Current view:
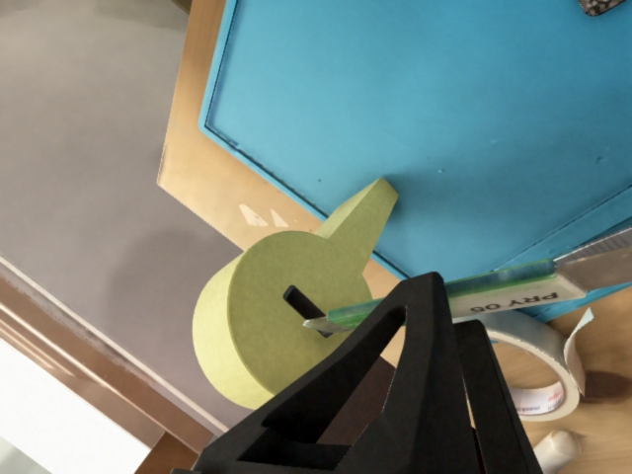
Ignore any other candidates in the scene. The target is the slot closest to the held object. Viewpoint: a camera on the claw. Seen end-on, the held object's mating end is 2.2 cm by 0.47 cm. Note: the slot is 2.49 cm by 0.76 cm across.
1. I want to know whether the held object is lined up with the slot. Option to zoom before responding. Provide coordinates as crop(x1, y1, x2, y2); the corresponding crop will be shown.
crop(240, 220, 410, 390)
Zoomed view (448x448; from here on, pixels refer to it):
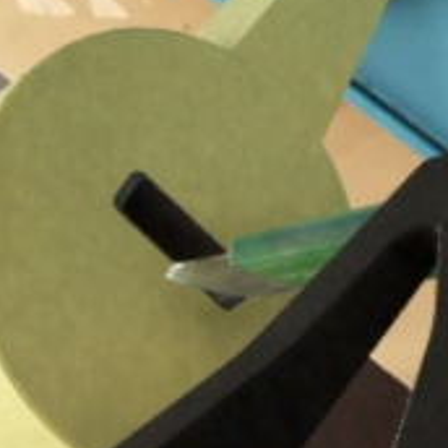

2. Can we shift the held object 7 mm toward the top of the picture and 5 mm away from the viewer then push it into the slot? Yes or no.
No. Swing the held object's back end 5.0° toward the top of the picture and 7.2° toward the viewer, pivoting on its leading end. Roll it 29.9° clockwise, as seen from its back end. Then make that move, and guide it straight in.
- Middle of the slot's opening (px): x=185, y=242
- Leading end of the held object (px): x=194, y=286
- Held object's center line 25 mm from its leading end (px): x=309, y=262
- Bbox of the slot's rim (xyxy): [123, 181, 240, 301]
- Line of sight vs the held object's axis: 42.0°
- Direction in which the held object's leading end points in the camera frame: [-0.66, 0.28, 0.70]
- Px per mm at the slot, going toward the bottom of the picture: 6.1
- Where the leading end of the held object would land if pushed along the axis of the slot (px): x=175, y=292
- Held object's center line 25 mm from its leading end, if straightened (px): x=289, y=253
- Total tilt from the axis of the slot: 8.8°
